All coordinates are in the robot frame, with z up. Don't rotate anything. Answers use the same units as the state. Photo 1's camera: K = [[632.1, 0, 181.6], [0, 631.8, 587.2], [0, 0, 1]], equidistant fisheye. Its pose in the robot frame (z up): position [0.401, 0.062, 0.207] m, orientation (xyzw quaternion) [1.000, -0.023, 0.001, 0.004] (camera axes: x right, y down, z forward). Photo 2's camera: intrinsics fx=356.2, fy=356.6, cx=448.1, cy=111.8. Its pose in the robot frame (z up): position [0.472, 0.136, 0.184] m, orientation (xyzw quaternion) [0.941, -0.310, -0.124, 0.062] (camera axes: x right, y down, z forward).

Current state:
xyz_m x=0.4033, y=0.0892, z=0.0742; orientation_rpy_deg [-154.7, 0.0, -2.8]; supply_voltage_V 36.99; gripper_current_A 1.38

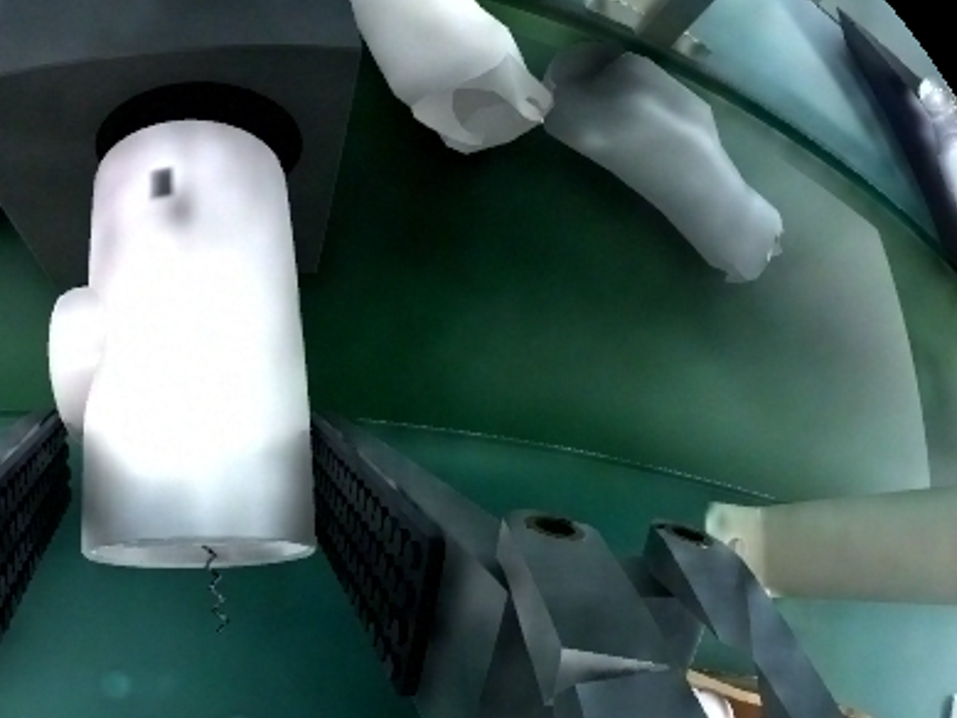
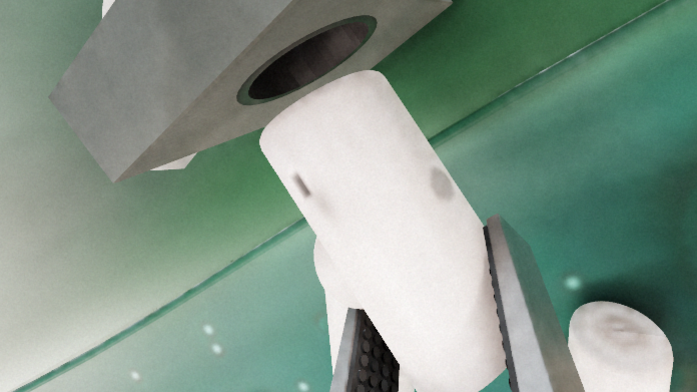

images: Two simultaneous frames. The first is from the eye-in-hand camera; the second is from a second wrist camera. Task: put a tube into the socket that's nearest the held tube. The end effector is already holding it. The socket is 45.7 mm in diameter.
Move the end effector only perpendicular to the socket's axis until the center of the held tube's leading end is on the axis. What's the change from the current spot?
x=0.0027, y=-0.0001, z=-0.0066

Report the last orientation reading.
[-154.7, 0.0, -2.8]
